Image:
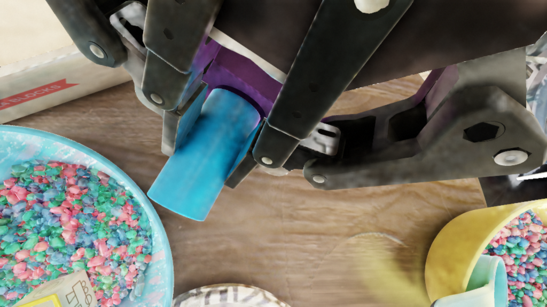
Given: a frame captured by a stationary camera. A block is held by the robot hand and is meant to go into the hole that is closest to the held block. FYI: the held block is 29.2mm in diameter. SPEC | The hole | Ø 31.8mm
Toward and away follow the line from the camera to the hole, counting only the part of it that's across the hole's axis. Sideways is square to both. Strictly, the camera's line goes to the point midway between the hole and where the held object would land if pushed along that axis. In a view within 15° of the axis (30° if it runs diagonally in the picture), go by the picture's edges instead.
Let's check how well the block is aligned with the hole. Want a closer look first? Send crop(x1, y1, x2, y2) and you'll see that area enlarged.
crop(120, 30, 340, 250)
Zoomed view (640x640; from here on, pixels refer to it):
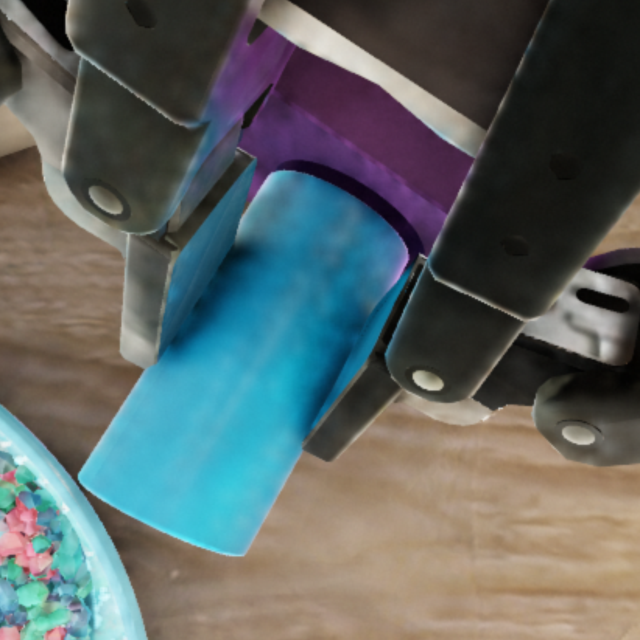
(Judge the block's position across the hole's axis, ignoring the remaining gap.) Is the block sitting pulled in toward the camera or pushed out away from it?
Pulled in toward the camera, 2.5 mm.
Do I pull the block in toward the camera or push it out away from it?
Push it out away from the camera, 2.5 mm.
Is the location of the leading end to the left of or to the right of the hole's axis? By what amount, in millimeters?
1.5 mm left
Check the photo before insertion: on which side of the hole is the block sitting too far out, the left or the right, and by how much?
The left, 1.5 mm
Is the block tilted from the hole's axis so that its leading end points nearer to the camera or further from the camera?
nearer
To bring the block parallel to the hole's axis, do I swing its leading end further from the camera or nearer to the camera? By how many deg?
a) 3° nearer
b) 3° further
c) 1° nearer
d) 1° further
b
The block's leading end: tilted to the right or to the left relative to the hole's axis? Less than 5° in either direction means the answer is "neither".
neither
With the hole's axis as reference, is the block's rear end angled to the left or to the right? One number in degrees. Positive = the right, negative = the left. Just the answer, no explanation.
+1
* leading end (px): [339, 220]
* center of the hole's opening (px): [349, 219]
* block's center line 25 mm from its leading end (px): [271, 336]
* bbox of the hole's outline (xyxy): [275, 160, 424, 269]
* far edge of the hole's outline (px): [334, 243]
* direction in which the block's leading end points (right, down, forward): [0.44, -0.86, 0.24]
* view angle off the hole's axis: 67°
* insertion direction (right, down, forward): [0.45, -0.85, 0.29]
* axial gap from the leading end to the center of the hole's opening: 2.4 mm
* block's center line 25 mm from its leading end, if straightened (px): [268, 333]
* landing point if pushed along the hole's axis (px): [345, 210]
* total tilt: 3°
